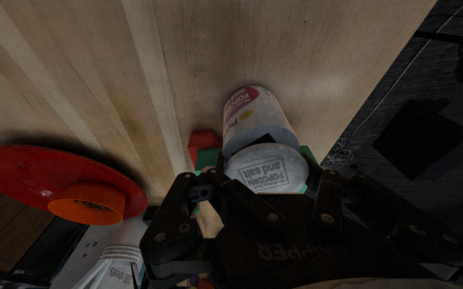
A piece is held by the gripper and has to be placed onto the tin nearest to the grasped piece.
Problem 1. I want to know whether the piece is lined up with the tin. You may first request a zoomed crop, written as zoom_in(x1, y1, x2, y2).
zoom_in(190, 90, 340, 240)
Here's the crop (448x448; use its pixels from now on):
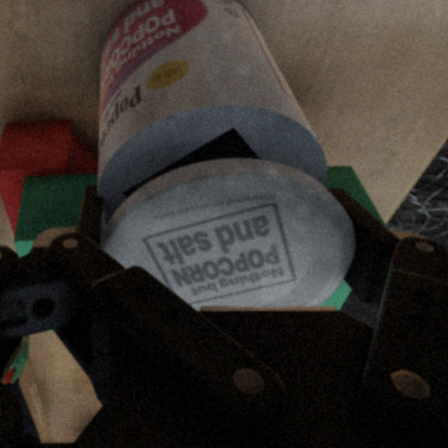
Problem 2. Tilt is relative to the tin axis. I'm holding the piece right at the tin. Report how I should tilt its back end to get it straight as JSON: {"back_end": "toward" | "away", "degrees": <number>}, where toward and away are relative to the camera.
{"back_end": "away", "degrees": 6}
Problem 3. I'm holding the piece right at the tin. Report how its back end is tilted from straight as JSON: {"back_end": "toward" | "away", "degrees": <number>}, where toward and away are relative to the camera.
{"back_end": "toward", "degrees": 6}
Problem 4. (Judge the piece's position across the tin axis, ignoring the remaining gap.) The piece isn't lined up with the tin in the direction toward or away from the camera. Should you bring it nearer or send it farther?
Nearer
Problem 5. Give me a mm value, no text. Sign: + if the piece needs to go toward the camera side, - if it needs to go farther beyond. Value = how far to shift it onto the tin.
12.9
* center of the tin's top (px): (210, 197)
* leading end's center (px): (220, 253)
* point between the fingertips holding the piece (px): (206, 197)
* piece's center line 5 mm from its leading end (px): (223, 265)
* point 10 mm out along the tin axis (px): (216, 221)
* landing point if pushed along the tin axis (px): (213, 222)
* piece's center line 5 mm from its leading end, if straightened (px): (223, 266)
